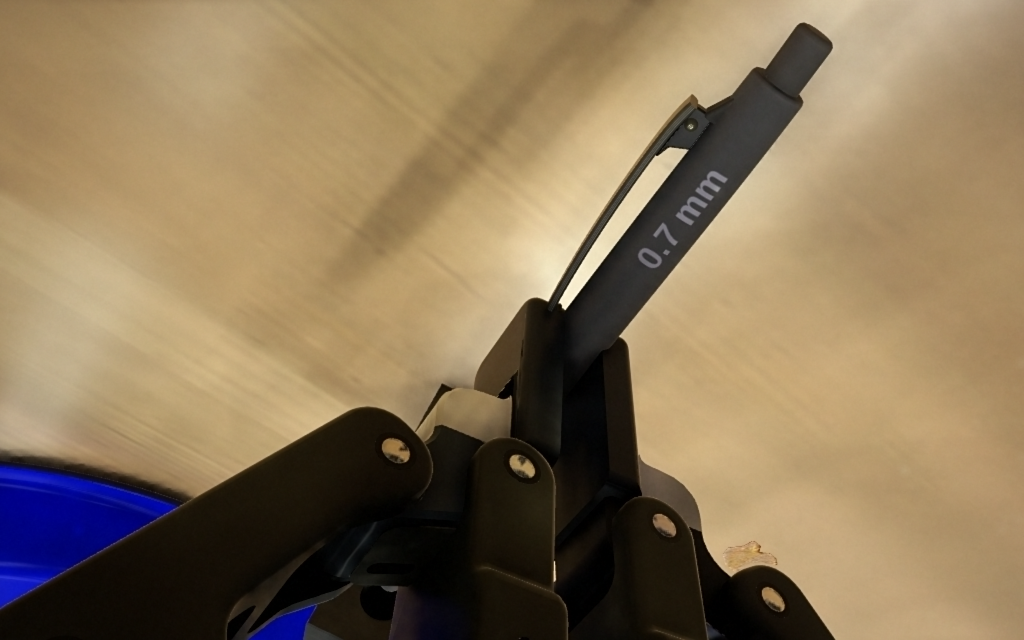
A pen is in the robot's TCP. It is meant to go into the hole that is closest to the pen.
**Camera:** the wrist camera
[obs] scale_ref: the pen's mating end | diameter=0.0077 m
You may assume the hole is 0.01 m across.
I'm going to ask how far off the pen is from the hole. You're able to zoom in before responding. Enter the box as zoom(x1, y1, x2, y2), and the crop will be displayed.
zoom(330, 540, 430, 640)
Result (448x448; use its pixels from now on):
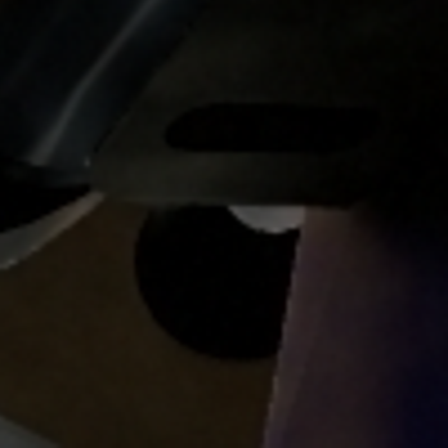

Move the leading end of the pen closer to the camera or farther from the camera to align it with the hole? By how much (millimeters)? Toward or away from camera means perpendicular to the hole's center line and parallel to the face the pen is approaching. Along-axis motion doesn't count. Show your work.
Leading end at (259, 200), hole at (238, 261)
Gap along the axis ≈ 6.8 mm
Pushed straight in, it lands at (240, 263)
Its miss has a component of 1.0 px closer to the camera
Scale that way ≈ 19.53 px/mm
Offset = 1.0 / 19.53 = 0.1 mm
Answer: 0.1 mm farther

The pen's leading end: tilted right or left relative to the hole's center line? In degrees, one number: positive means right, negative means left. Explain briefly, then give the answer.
Leading end at (259, 200)
10 mm back along its center line: (354, 74)
If it were straight, that would be at (288, 101)
The difference has a component of 55.4 px right
At about 21.93 px/mm, that's 55.4 / 21.93 = 2.5 mm
Its rear end leans asin(2.5 / 10) = 14° that way, so its leading end points left
Answer: -14

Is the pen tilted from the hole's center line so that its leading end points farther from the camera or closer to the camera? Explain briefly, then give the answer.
Leading end at (259, 200)
10 mm back along its center line: (354, 74)
If it were straight, that would be at (288, 101)
The difference has a component of 51.5 px farther from the camera
At about 19.97 px/mm, that's 51.5 / 19.97 = 2.6 mm
Its rear end leans asin(2.6 / 10) = 15° that way, so its leading end points closer to the camera
Answer: closer
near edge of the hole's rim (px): (210, 356)
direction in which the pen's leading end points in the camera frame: [-0.50, 0.71, 0.50]
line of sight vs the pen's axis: 44 degrees
